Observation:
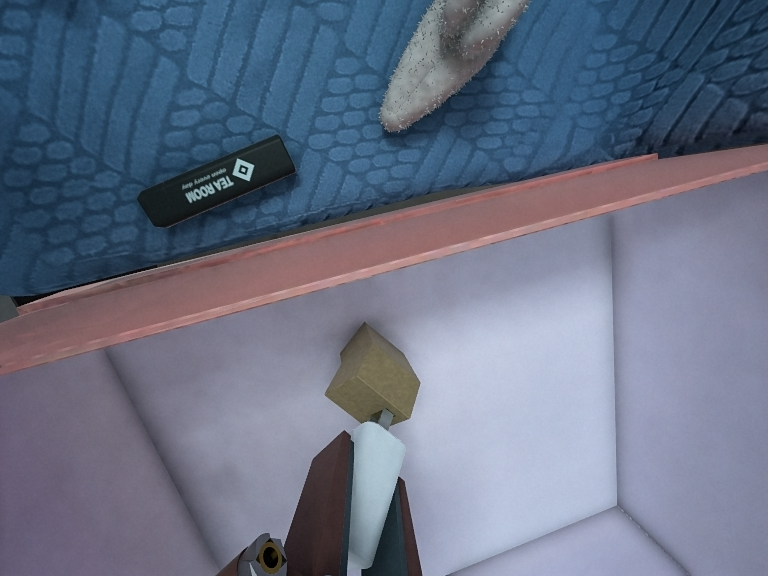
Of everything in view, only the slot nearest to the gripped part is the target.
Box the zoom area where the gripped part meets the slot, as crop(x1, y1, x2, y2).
crop(310, 400, 440, 530)
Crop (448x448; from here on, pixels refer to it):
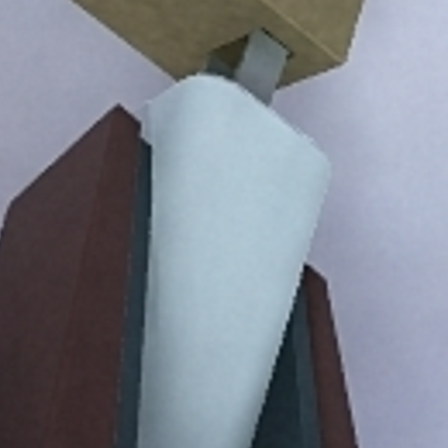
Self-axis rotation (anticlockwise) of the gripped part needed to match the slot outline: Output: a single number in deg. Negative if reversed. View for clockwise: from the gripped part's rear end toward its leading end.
-5
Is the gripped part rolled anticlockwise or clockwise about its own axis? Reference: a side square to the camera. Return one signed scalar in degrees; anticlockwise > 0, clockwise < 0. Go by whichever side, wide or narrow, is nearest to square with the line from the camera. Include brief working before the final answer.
Across its leading end, its midline runs from (231, 41) to (264, 66)
Square to the camera, that would run from (228, 45) to (267, 62)
So it's rolled about 22° clockwise
Answer: -22
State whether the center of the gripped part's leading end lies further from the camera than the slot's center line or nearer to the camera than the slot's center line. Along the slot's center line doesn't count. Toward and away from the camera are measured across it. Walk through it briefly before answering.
Leading end at (248, 53), slot at (250, 53)
Gap along the axis ≈ 1.3 mm
Pushed straight in, it lands at (250, 46)
Its miss has a component of 6.4 px nearer to the camera
Scale that way ≈ 3.4 px/mm
Offset = 6.4 / 3.4 = 1.9 mm
Answer: Nearer
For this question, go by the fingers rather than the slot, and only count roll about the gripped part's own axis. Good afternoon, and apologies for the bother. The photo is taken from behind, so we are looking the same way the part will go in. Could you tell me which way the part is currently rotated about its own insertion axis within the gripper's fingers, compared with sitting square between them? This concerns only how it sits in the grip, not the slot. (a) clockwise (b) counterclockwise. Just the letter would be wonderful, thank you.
b
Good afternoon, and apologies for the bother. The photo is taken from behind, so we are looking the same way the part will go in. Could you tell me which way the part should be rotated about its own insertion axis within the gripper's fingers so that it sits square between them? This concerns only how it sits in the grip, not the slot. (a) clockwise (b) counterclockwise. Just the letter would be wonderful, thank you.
a
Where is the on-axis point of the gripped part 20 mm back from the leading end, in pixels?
(200, 175)
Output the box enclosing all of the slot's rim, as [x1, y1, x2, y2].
[206, 27, 297, 78]
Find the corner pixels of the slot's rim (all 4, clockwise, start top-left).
(206, 52), (263, 27), (297, 55), (239, 78)
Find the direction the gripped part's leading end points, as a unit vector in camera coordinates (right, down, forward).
[0.33, -0.53, 0.78]
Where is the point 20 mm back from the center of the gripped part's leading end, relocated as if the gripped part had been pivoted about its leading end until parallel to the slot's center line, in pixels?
(201, 179)
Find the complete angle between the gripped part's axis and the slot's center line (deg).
3°
